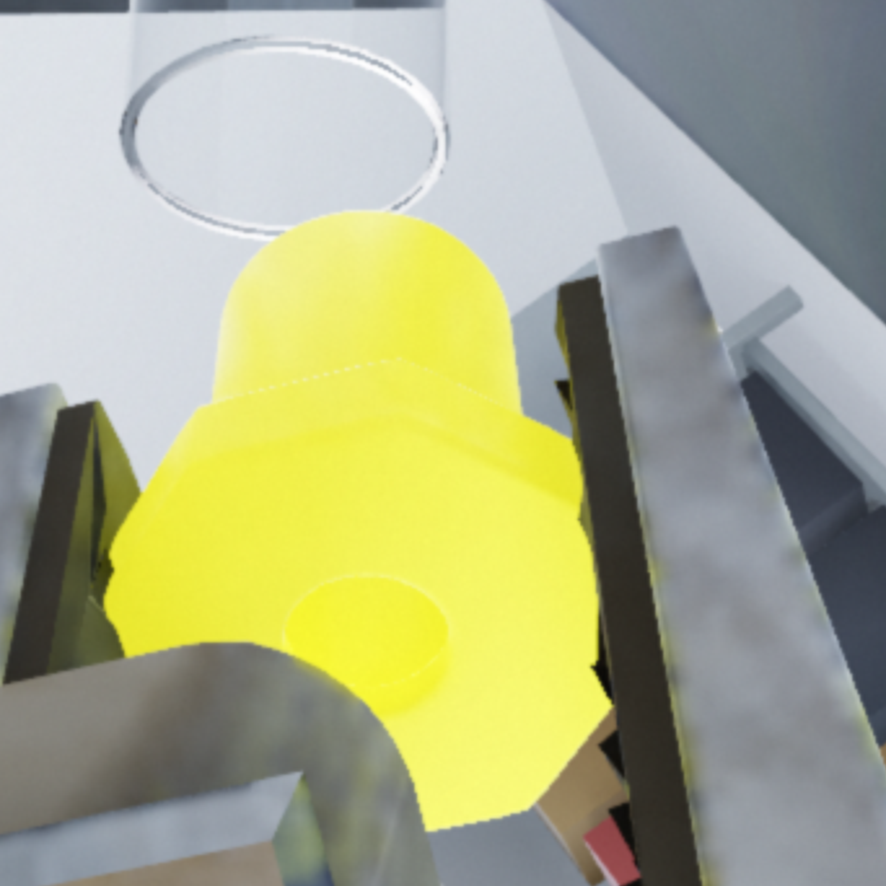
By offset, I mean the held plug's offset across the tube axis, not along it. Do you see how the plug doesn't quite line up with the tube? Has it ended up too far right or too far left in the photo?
It's ended up too far right.
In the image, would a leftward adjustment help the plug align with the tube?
Yes
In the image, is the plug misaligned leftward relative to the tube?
No
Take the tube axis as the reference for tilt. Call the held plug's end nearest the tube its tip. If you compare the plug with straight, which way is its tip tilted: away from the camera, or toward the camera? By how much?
Away from the camera, 27.7 degrees
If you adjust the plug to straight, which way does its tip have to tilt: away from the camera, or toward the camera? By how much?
Toward the camera, 27.7 degrees
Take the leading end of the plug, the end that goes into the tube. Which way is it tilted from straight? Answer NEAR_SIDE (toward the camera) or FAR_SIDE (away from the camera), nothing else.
FAR_SIDE
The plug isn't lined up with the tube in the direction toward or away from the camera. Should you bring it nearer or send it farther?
Nearer
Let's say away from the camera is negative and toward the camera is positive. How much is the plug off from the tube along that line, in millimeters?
-2 mm
